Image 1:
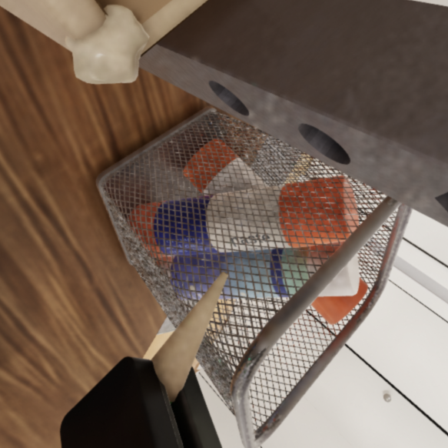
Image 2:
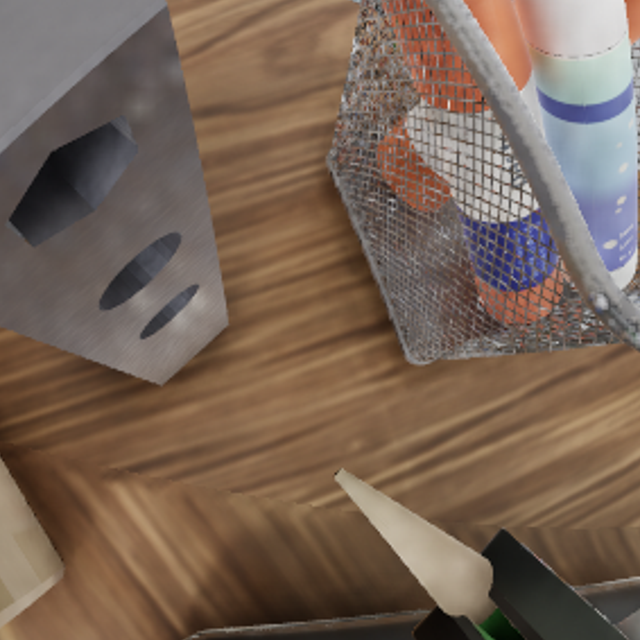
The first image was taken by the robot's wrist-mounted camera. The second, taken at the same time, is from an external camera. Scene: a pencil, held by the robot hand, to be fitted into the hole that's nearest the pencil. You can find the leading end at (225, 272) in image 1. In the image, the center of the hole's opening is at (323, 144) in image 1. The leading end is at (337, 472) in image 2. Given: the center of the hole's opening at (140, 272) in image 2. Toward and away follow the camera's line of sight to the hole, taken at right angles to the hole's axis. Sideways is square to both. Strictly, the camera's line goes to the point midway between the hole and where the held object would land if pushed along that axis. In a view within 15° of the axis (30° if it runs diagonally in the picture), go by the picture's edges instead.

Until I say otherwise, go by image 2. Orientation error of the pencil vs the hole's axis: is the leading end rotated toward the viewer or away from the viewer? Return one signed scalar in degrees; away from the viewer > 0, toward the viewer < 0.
3

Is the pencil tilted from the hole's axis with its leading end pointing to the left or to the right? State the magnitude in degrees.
8 degrees left

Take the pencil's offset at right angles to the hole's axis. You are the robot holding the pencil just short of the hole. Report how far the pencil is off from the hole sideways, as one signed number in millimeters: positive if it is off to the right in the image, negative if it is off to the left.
+1.3 mm

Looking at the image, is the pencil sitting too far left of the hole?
No

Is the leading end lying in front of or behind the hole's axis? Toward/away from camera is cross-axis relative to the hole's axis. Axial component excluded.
behind

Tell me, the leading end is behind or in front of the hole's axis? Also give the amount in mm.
0.9 mm behind
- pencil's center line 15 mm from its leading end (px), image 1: (186, 339)
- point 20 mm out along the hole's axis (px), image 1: (266, 219)
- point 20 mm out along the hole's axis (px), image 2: (254, 395)
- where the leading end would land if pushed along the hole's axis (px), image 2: (150, 266)
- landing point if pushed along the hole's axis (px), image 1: (322, 146)
